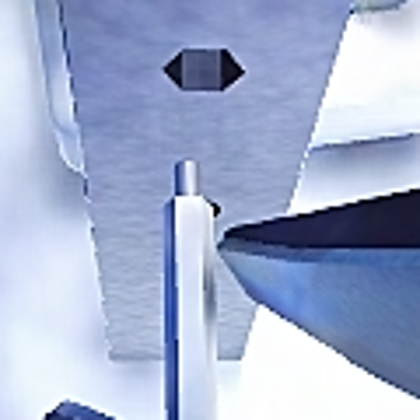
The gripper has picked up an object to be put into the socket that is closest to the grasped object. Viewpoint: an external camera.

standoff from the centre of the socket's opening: 11 mm

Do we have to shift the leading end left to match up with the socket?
no

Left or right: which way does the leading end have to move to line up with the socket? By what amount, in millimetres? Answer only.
right, 2 mm
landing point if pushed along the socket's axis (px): [185, 79]
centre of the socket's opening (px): [203, 71]
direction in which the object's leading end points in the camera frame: [-0.06, -0.95, 0.30]

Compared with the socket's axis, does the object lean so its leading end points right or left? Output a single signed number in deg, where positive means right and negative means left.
0

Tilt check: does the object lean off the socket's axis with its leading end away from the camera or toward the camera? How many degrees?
away, 1 degree
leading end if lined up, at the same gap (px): [206, 157]
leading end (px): [187, 165]

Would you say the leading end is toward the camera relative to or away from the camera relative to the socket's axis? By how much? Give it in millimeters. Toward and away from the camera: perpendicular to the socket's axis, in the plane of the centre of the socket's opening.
away, 2 mm

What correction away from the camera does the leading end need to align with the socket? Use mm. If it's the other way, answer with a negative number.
-2
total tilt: 1 degree
